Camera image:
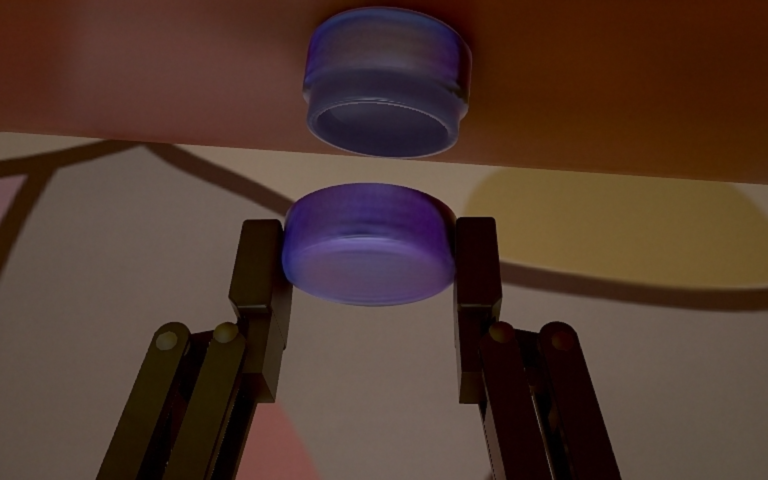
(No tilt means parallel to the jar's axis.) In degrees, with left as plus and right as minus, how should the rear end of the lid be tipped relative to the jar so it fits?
+4°
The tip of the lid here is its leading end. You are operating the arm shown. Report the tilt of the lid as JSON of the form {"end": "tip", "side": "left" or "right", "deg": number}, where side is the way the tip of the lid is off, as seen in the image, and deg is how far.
{"end": "tip", "side": "left", "deg": 4}
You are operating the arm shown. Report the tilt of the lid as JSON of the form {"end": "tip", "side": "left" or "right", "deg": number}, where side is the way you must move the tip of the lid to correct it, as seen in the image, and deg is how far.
{"end": "tip", "side": "right", "deg": 4}
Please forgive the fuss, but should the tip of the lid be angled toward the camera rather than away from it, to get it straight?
Yes
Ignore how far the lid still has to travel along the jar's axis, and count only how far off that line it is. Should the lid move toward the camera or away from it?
toward
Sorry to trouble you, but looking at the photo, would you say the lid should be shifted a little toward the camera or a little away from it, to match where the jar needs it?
toward
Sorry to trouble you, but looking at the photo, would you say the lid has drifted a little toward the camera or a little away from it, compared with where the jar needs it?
away
